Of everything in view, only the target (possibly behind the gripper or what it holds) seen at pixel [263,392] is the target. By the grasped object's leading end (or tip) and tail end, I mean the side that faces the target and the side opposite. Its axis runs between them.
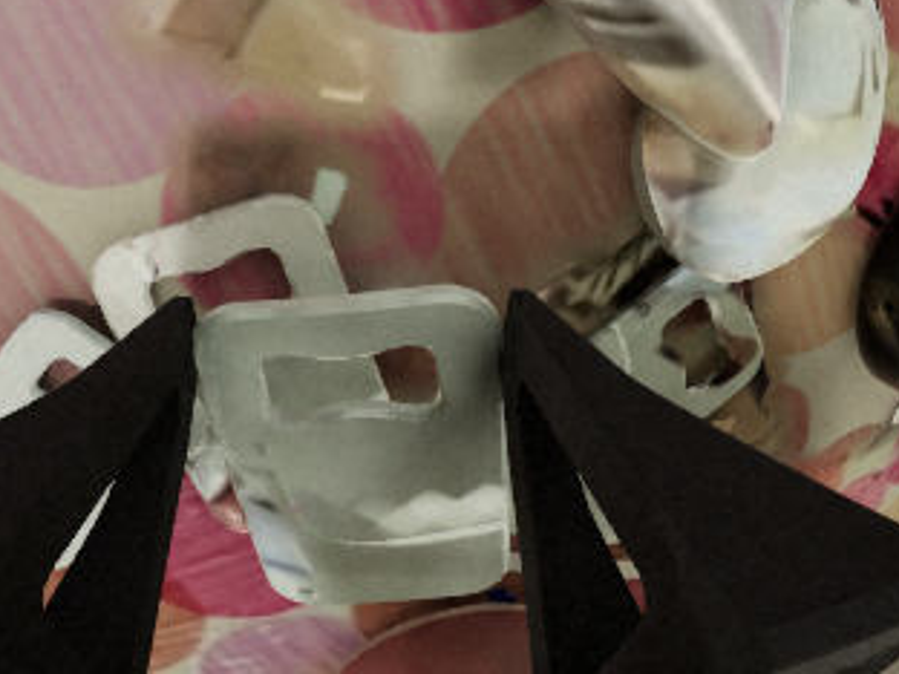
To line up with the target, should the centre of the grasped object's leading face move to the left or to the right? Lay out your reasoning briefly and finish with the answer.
Leading end at (369, 471), target at (263, 392)
Gap along the axis ≈ 29.4 mm
Pushed straight on, it lands at (344, 387)
Its miss has a component of 80.7 px to the right
Scale that way ≈ 4.7 px/mm
Offset = 80.7 / 4.7 = 17.2 mm
Answer: left
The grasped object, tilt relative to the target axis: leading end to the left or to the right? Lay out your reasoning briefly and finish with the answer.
Leading end at (369, 471)
10 mm back along its center line: (368, 511)
If it were straight, that would be at (379, 506)
The difference has a component of 11.9 px to the left
At about 5.92 px/mm, that's 11.9 / 5.92 = 2.0 mm
Its tail end leans asin(2.0 / 10) = 12° that way, so its leading end points to the right
Answer: right
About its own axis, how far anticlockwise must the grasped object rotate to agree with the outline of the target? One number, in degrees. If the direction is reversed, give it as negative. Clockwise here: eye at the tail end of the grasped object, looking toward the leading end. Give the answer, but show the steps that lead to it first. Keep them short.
Across its leading end, its midline runs from (236, 476) to (505, 456)
Matched to the target, that would run from (242, 489) to (502, 441)
So it's rolled about 10° clockwise
Answer: 10
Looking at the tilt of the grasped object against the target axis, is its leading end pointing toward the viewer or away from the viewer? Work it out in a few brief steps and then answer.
If it were straight, the grasped object would be seen about 42° from end-on
It's seen about 48° from end-on
Its tail end leans 48 - 42 = 6° away from the viewer, so its leading end points toward the viewer
Answer: toward
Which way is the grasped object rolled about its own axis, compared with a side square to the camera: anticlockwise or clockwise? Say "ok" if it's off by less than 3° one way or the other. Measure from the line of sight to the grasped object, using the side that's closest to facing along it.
anticlockwise
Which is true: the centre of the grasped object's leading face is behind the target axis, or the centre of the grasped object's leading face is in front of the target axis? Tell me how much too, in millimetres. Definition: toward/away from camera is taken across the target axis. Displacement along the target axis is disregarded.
behind, 2.3 mm
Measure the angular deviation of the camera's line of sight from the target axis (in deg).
34°
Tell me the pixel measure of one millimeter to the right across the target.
4.7
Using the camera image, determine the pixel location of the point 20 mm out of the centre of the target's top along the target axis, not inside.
(269, 448)
